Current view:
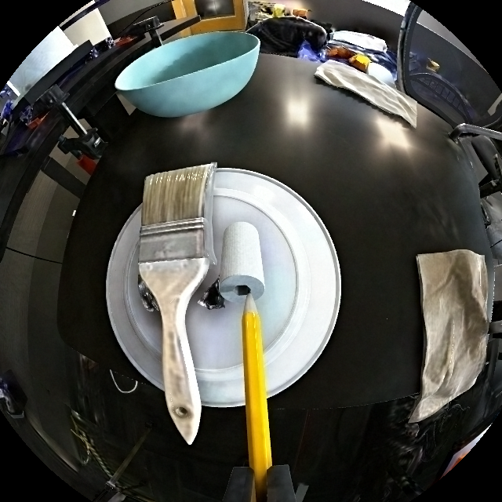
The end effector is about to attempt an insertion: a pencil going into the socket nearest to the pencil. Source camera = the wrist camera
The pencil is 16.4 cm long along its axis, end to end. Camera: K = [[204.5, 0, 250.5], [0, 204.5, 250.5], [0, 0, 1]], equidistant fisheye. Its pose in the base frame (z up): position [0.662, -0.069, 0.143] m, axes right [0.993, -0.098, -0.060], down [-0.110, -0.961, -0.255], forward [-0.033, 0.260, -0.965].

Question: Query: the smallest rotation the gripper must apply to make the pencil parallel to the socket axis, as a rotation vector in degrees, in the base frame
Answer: [-6, 0, 0]
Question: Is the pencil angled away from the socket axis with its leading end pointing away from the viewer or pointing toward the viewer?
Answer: Toward
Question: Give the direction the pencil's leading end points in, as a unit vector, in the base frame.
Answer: [0.00, 0.88, -0.48]
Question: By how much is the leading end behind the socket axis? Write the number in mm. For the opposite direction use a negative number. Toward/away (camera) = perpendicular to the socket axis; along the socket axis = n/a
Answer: -2
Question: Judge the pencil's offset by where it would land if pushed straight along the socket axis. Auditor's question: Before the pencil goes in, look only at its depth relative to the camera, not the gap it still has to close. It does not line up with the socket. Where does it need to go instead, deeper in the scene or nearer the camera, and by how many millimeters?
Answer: Deeper in the scene, 2 mm
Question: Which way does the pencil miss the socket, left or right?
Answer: right
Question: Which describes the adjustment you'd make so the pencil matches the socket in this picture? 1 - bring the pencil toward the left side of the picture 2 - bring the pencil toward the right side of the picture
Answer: 1
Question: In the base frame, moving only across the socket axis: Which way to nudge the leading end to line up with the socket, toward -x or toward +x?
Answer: -x
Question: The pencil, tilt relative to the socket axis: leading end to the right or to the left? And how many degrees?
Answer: 0°
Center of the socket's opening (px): [241, 290]
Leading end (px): [248, 289]
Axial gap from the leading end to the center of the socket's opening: 1 mm
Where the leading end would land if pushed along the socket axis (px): [248, 287]
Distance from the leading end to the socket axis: 4 mm
